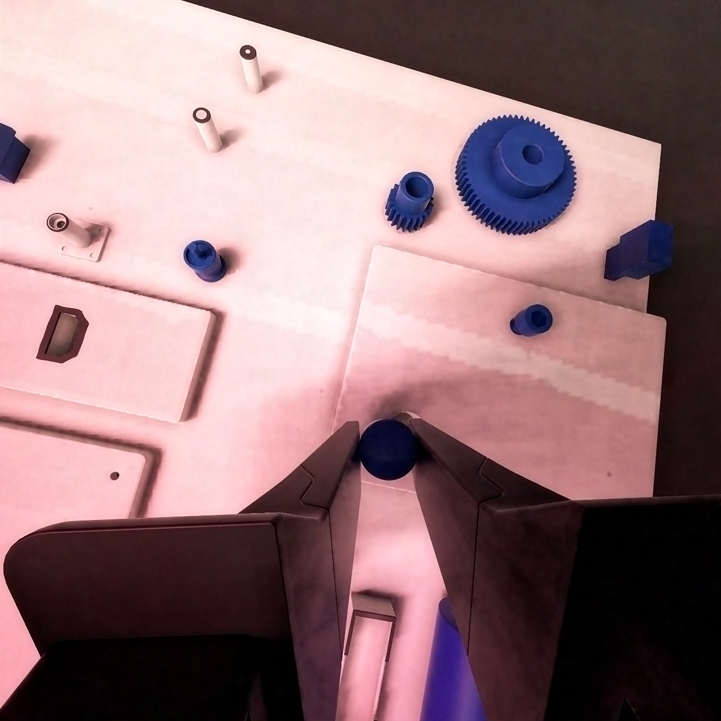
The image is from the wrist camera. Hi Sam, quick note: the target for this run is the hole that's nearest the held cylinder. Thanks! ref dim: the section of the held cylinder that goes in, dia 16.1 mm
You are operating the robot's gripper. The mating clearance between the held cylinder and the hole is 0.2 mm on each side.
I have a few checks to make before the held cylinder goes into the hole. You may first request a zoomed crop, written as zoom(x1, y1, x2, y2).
zoom(290, 370, 440, 520)
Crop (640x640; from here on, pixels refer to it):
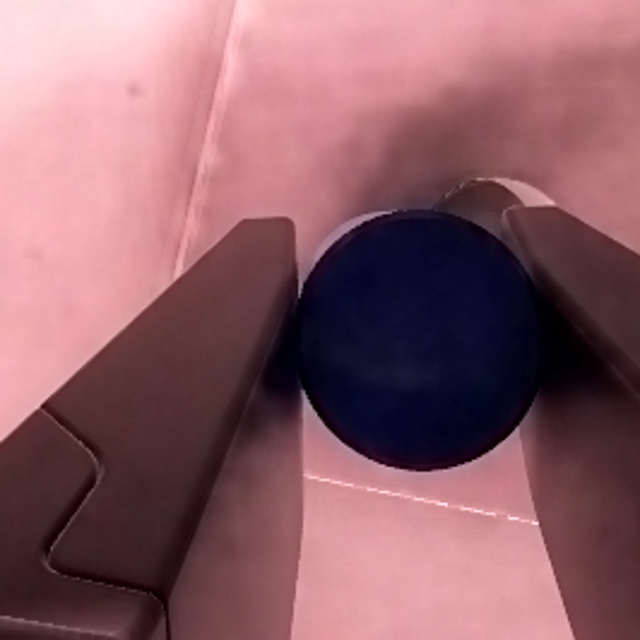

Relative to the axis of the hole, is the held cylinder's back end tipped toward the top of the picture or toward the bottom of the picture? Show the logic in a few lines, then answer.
Leading end at (386, 295)
30 mm back along its center line: (400, 315)
If it were straight, that would be at (449, 338)
The difference has a component of 22.9 px toward the top of the picture
At about 13.45 px/mm, that's 22.9 / 13.45 = 1.7 mm
Its back end leans asin(1.7 / 30) = 3° that way, so its leading end points toward the bottom of the picture
Final answer: up

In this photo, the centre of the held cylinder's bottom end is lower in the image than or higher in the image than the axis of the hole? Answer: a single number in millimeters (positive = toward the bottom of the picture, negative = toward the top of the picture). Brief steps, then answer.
Leading end at (386, 295), hole at (496, 262)
Gap along the axis ≈ 4.8 mm
Pushed straight in, it lands at (378, 290)
Its miss has a component of 27.3 px toward the bottom of the picture
Scale that way ≈ 10.09 px/mm
Offset = 27.3 / 10.09 = 2.7 mm
Final answer: +2.7

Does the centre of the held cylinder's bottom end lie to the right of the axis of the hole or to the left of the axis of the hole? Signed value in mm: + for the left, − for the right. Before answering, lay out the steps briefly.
Leading end at (386, 295), hole at (496, 262)
Gap along the axis ≈ 4.8 mm
Pushed straight in, it lands at (378, 290)
Its miss has a component of 118.7 px to the left
Scale that way ≈ 9.74 px/mm
Offset = 118.7 / 9.74 = 12.2 mm
Final answer: +12.2

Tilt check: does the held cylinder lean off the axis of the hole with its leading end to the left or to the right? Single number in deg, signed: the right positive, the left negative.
+7

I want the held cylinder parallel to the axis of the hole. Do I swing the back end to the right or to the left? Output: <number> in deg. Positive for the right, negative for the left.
+7

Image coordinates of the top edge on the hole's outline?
(495, 178)

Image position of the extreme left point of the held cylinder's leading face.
(303, 296)

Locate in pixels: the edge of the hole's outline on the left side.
(414, 263)

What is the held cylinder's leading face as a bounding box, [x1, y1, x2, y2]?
[303, 212, 468, 381]

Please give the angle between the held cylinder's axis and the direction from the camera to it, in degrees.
3

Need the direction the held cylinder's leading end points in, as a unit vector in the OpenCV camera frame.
[0.02, 0.18, 0.98]

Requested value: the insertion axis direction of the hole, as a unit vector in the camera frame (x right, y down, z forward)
[-0.10, 0.13, 0.99]

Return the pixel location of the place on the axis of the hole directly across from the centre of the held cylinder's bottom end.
(508, 266)

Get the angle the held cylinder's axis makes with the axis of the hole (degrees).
8
